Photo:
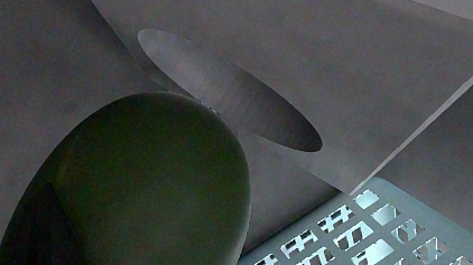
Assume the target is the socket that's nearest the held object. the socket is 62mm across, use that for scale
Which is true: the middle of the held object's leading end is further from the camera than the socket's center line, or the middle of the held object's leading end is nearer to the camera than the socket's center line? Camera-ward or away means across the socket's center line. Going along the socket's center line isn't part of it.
Further
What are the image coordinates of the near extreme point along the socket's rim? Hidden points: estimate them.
[240, 67]
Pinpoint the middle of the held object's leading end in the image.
[206, 106]
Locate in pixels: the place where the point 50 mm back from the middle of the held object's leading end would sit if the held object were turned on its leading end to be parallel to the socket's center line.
[115, 245]
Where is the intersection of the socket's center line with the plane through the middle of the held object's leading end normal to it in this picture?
[213, 105]
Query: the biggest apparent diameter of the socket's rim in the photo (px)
216 px
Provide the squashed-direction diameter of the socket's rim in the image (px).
50 px
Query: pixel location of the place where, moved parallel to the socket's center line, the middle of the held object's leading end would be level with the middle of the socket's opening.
[215, 94]
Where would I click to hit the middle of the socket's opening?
[222, 92]
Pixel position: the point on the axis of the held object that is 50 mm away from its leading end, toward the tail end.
[117, 242]
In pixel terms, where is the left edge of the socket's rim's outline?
[137, 38]
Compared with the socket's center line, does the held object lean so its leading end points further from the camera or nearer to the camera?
Nearer
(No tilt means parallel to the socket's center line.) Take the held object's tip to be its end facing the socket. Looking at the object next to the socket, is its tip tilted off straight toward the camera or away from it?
Its tip is tilted off toward the camera.
